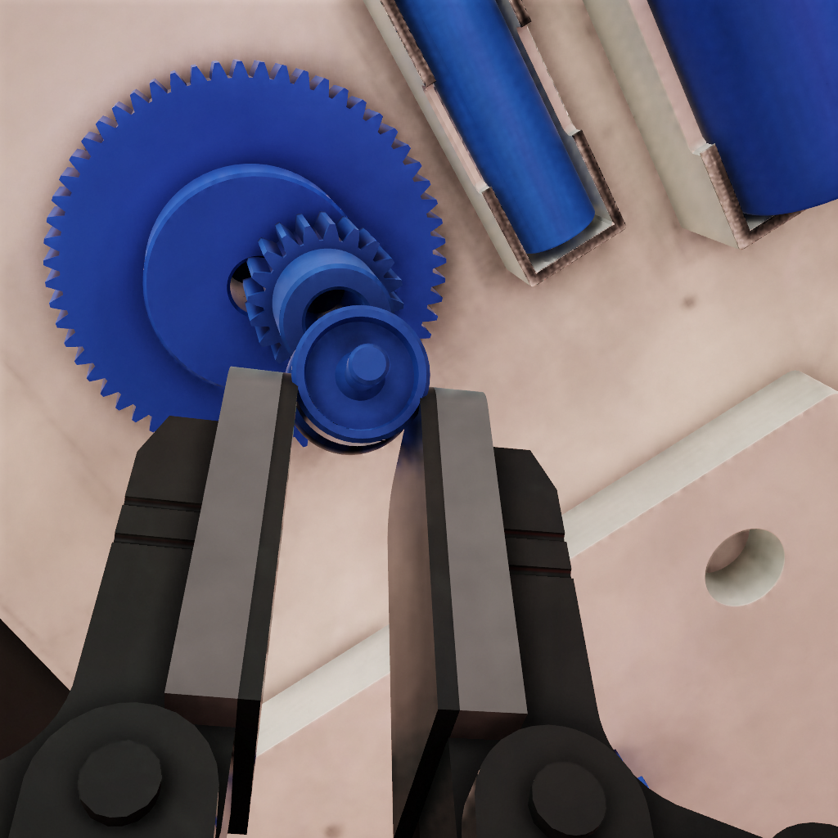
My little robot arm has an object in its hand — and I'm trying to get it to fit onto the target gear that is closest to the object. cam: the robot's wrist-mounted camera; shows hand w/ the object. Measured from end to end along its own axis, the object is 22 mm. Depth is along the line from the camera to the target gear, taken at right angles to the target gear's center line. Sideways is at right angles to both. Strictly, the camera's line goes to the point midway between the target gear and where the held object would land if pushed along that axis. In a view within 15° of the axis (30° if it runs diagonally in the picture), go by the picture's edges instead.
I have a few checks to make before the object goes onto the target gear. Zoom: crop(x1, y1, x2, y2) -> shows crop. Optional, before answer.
crop(100, 130, 600, 630)
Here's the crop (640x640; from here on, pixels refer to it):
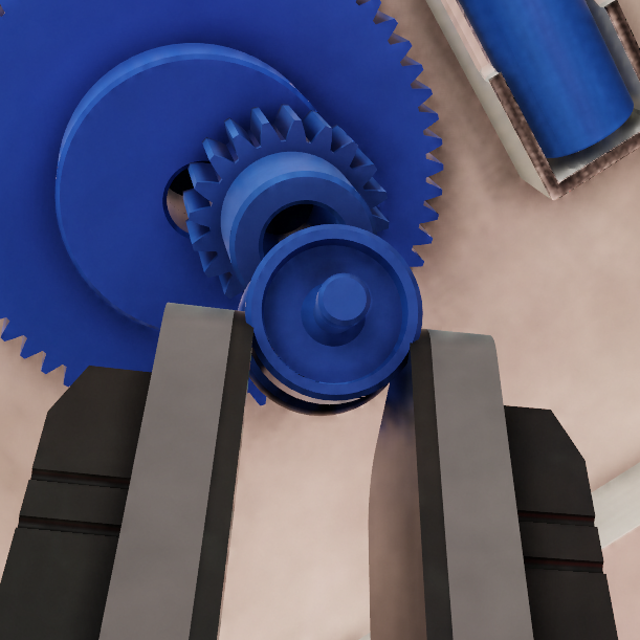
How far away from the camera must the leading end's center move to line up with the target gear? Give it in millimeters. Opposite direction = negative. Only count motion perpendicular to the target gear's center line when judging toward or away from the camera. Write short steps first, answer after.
Leading end at (320, 332), target gear at (304, 245)
Gap along the axis ≈ 22.4 mm
Pushed straight on, it lands at (283, 260)
Its miss has a component of 2.9 px farther from the camera
Scale that way ≈ 9.44 px/mm
Offset = 2.9 / 9.44 = 0.3 mm
Answer: -0.3
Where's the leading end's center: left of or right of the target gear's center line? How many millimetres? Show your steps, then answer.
Leading end at (320, 332), target gear at (304, 245)
Gap along the axis ≈ 22.4 mm
Pushed straight on, it lands at (283, 260)
Its miss has a component of 25.3 px left
Scale that way ≈ 9.84 px/mm
Offset = 25.3 / 9.84 = 2.6 mm
Answer: Left, 2.6 mm
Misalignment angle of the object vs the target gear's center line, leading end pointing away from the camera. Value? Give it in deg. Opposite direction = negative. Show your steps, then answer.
Leading end at (320, 332)
20 mm back along its center line: (341, 302)
If it were straight, that would be at (365, 424)
The difference has a component of 107.6 px closer to the camera
At about 13.0 px/mm, that's 107.6 / 13.0 = 8.3 mm
Its rear end leans asin(8.3 / 20) = 25° that way, so its leading end points farther from the camera
Answer: 25
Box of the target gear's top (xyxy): [230, 171, 377, 316]
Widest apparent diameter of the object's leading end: 168 px
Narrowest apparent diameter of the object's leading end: 165 px
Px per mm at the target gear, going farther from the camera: 9.4
